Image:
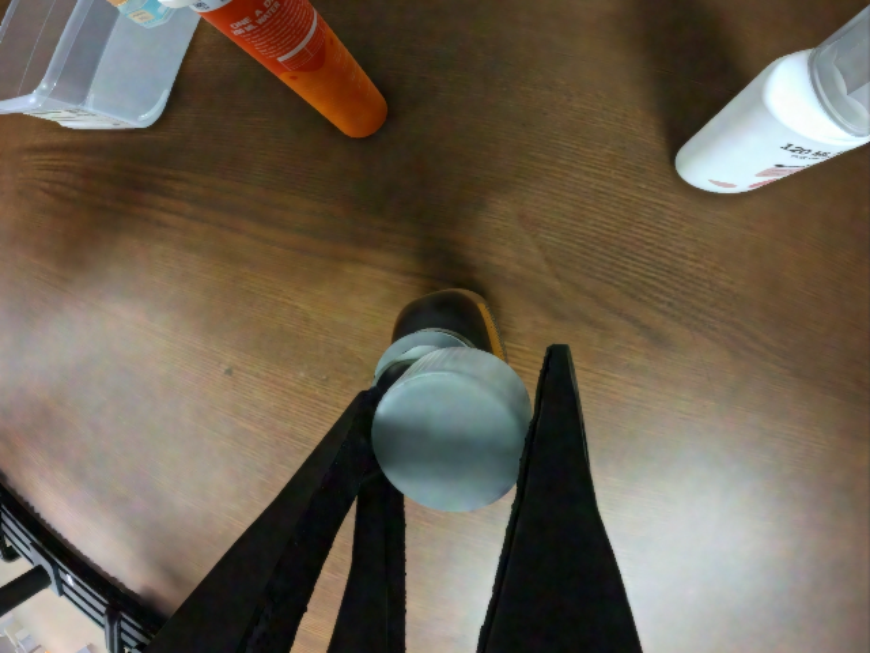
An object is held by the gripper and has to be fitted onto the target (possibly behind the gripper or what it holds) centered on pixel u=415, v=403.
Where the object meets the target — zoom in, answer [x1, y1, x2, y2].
[240, 220, 590, 570]
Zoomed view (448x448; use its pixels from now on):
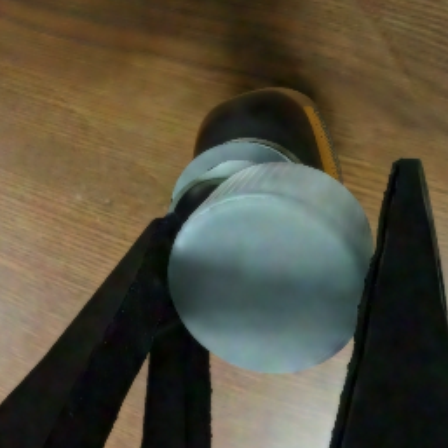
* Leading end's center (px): (283, 248)
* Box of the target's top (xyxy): [164, 172, 286, 292]
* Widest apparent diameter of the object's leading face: 179 px
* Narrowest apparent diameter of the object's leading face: 162 px
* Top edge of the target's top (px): (223, 171)
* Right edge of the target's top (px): (286, 236)
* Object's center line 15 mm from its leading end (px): (264, 287)
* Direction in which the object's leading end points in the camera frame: [0.24, -0.19, 0.95]
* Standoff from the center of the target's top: 4.3 mm
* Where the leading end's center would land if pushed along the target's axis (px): (287, 241)
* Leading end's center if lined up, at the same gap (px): (218, 240)
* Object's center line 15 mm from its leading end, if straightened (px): (270, 276)
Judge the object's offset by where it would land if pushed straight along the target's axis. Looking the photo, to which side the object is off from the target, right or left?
Right
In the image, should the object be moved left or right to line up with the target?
Left
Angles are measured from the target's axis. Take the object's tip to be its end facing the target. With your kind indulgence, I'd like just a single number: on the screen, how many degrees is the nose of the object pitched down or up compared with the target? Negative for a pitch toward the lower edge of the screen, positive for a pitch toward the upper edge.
+7°
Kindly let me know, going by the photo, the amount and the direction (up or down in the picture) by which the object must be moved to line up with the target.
Up, 0.9 mm
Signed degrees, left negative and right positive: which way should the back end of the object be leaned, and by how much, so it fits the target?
+3°
